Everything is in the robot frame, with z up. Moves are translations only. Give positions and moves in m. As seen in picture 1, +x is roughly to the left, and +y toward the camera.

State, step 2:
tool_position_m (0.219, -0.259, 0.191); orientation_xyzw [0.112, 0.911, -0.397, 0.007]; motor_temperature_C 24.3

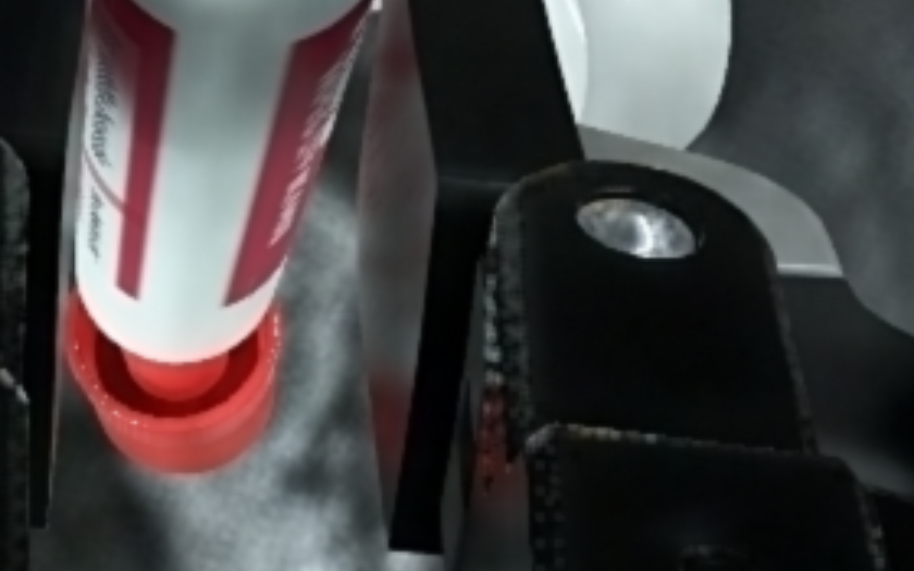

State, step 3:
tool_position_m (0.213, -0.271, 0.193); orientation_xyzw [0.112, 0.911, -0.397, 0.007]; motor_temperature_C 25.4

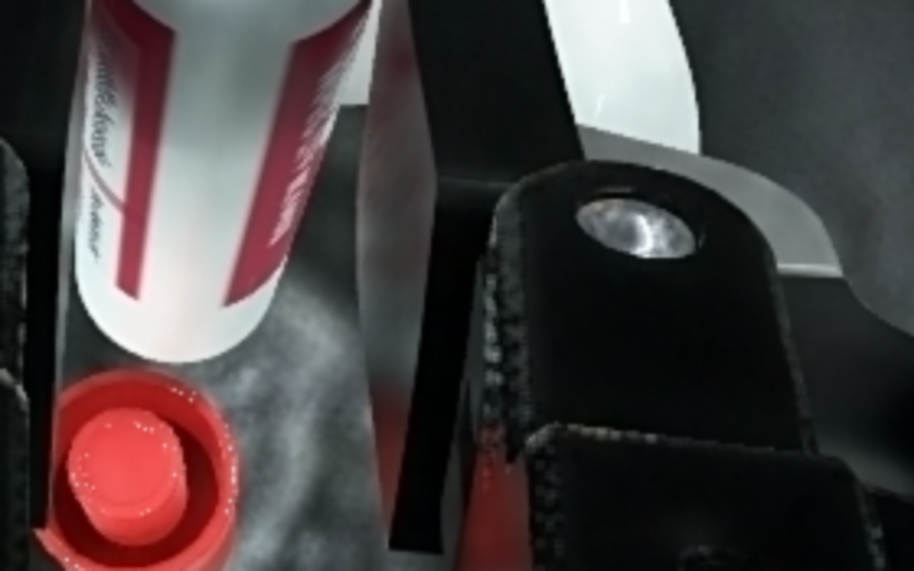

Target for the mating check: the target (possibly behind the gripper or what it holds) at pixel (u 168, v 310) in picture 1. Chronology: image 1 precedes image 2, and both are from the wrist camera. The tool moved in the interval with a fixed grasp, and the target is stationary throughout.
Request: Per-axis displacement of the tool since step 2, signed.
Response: (-0.006, -0.012, 0.002)

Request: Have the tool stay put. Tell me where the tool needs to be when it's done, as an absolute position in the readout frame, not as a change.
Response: (0.213, -0.271, 0.193)
